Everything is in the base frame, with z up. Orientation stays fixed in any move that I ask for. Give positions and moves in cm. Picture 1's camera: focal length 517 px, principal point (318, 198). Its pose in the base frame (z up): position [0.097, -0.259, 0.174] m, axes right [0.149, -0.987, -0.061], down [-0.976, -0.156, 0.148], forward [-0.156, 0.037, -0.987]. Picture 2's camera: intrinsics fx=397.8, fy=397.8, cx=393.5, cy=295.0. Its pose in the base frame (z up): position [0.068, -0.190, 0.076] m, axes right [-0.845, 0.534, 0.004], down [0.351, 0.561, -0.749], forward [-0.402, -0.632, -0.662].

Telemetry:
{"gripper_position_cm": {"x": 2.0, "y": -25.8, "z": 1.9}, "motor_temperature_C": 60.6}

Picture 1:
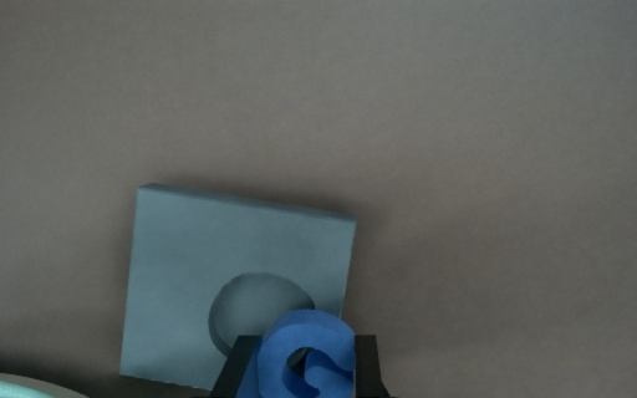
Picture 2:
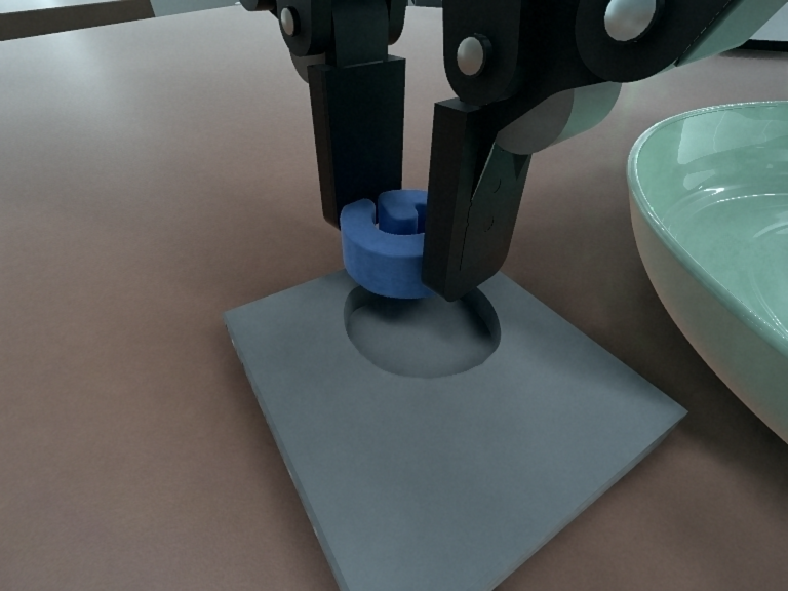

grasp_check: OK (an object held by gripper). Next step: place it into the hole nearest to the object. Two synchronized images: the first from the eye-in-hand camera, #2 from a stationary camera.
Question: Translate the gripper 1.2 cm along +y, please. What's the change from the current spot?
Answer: {"x": 0.0, "y": 1.2, "z": 0.0}
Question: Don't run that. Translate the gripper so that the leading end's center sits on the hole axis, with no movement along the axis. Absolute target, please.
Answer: {"x": 2.7, "y": -24.1, "z": 1.9}
